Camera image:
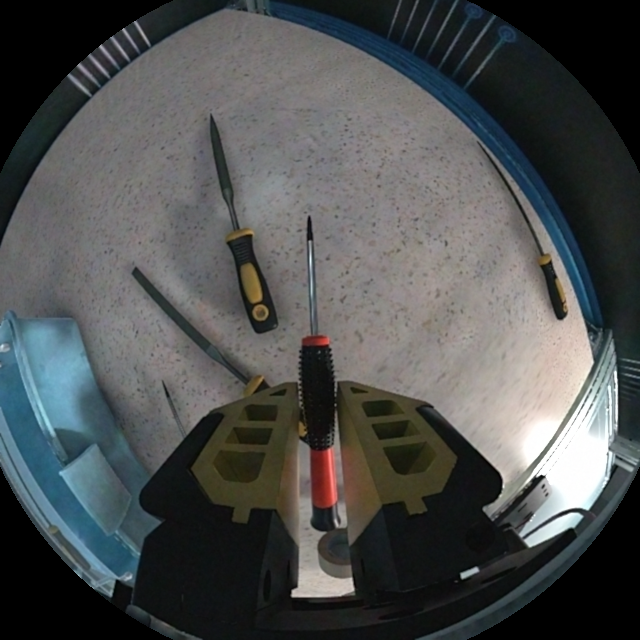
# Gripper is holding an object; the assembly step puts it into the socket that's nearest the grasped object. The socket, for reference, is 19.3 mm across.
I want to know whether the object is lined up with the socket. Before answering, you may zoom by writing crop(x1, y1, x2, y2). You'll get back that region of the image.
crop(200, 410, 410, 620)
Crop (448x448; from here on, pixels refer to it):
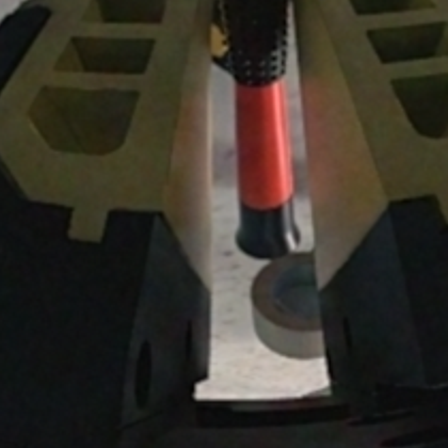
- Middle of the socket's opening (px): [307, 289]
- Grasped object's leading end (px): [268, 241]
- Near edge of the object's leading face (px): [267, 263]
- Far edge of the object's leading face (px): [268, 220]
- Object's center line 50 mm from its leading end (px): [257, 69]
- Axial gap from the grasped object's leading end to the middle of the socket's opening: 32.5 mm
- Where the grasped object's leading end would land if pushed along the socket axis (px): [271, 306]

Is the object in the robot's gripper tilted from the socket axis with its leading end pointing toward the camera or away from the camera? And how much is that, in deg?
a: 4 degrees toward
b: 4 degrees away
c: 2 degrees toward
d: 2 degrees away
a

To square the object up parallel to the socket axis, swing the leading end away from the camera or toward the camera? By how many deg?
Away, 4 degrees

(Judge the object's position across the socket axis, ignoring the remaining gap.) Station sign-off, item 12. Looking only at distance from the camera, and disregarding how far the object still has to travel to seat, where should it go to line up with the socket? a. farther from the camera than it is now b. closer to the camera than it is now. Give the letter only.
a

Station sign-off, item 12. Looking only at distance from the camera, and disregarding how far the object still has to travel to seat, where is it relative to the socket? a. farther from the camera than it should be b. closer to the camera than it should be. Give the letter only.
b
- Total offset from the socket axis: 11.5 mm
